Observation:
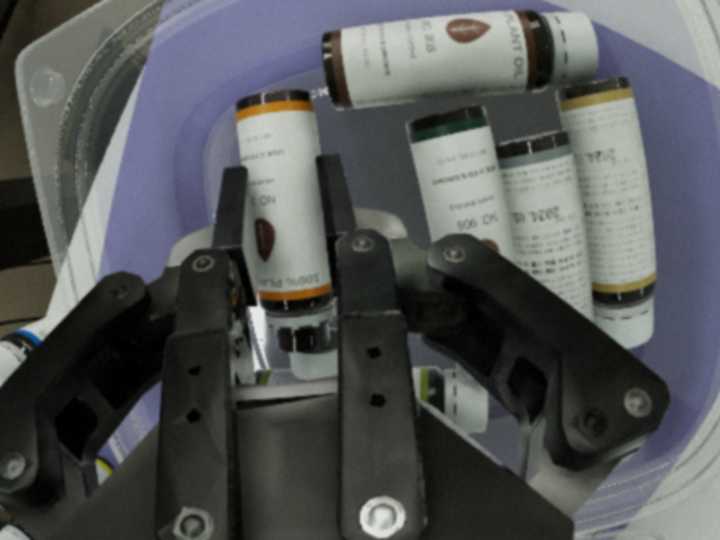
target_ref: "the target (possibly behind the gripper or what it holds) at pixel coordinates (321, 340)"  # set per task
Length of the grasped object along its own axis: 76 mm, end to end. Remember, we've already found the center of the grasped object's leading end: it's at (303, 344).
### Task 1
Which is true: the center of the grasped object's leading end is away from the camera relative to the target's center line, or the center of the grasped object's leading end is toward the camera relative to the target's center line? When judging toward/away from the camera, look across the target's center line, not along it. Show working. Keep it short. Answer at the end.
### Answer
Leading end at (303, 344), target at (321, 340)
Gap along the axis ≈ 1.3 mm
Pushed straight in, it lands at (304, 347)
Its miss has a component of 5.6 px toward the camera
Scale that way ≈ 1.21 px/mm
Offset = 5.6 / 1.21 = 4.6 mm
Final answer: toward
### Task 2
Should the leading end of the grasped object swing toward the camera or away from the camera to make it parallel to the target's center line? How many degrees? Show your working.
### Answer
If it were straight, the grasped object would be seen about 67° from end-on
It's seen about 72° from end-on
Its back end leans 72 - 67 = 5° away from the camera, so its leading end points toward the camera
Final answer: away, 5 degrees
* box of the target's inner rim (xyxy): [294, 330, 349, 351]
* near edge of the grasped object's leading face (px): (304, 352)
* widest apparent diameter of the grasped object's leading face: 53 px
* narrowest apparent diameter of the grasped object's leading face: 16 px
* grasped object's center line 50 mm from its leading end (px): (283, 182)
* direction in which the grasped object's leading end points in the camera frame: [0.13, 0.99, 0.03]
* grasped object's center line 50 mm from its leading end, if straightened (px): (285, 182)
